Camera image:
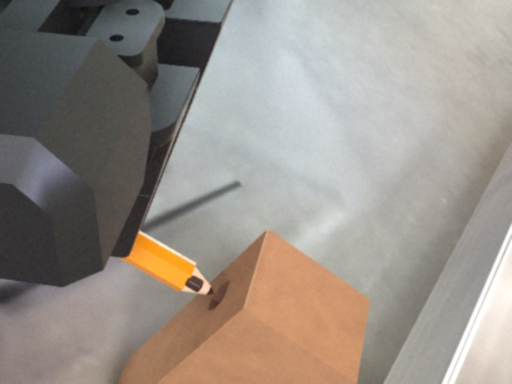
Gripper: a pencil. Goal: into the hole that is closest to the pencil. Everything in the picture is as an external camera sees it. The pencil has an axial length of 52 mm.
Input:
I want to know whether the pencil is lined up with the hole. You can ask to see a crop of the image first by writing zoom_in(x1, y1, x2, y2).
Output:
zoom_in(110, 170, 280, 340)
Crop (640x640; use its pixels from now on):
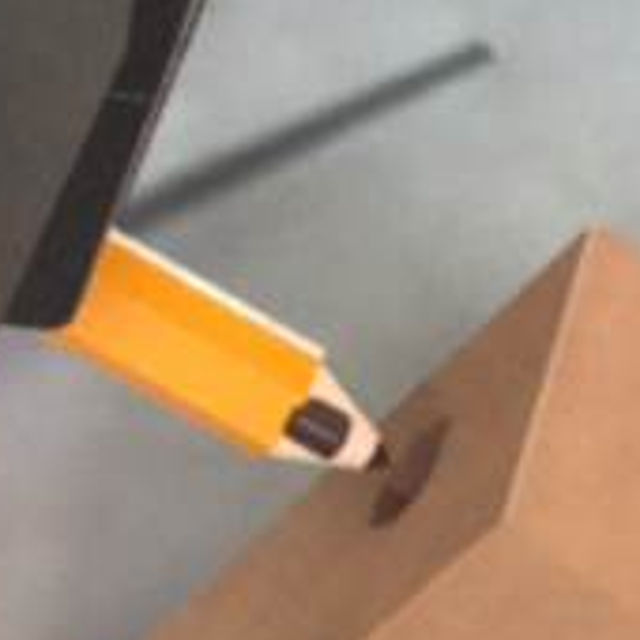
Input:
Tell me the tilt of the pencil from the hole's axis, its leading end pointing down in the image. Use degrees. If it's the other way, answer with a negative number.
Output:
-3.7
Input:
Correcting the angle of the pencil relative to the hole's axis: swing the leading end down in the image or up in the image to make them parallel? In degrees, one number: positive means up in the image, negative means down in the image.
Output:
-3.7
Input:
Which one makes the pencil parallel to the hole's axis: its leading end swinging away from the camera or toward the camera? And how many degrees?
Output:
away, 2.7 deg
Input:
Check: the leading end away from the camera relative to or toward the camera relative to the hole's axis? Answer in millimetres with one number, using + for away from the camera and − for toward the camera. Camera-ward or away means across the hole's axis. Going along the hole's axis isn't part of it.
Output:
0
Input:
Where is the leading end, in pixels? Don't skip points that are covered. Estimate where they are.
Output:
(395, 467)
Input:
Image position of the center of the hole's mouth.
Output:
(410, 473)
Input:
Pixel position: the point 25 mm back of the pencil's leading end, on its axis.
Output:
(129, 315)
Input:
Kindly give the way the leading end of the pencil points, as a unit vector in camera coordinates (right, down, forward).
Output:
[0.84, 0.50, 0.20]
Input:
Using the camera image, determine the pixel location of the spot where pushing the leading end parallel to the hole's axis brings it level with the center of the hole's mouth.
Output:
(408, 476)
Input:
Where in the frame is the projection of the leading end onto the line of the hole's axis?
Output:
(396, 464)
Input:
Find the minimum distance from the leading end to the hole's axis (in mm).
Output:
0 mm
